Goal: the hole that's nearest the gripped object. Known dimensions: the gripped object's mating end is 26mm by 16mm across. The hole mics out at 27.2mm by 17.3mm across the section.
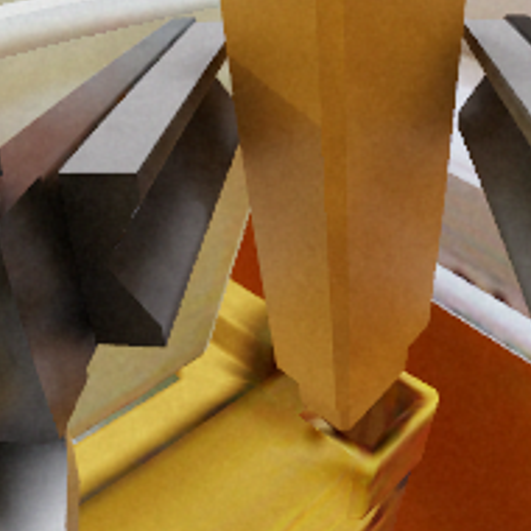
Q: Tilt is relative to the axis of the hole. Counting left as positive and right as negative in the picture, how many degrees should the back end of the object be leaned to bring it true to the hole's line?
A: -4°
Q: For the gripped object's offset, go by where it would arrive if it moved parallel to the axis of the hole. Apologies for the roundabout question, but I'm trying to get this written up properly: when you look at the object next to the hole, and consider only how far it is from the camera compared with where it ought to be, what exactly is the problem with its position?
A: It's too close to the camera
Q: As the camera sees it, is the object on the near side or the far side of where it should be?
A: the near side
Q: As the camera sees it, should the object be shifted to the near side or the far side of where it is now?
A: the far side
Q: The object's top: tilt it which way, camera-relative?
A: Away from the camera.
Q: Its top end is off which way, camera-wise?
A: Toward the camera.
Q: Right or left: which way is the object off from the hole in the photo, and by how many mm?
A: Left, 5.4 mm
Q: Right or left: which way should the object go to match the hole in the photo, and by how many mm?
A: Right, 5.4 mm
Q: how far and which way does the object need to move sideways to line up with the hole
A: 5.4 mm right
